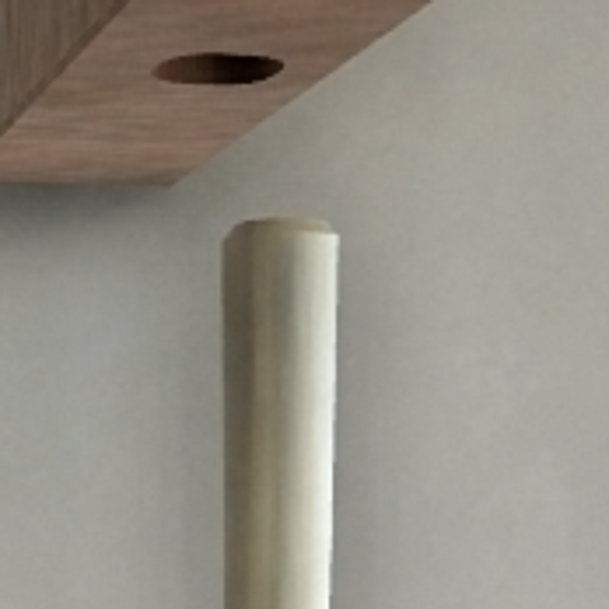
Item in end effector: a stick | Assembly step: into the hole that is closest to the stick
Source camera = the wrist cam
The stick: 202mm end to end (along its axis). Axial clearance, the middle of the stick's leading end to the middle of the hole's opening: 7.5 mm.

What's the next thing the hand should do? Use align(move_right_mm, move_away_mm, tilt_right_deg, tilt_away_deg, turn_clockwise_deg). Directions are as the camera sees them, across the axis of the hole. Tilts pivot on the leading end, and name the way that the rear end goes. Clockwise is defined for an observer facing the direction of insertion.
align(-3.6, -3.7, 0, -4, 0)
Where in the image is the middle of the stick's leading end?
(279, 223)
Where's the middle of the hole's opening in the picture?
(217, 70)
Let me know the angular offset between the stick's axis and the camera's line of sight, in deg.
85°
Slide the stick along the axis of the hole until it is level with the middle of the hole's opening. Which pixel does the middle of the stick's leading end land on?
(279, 83)
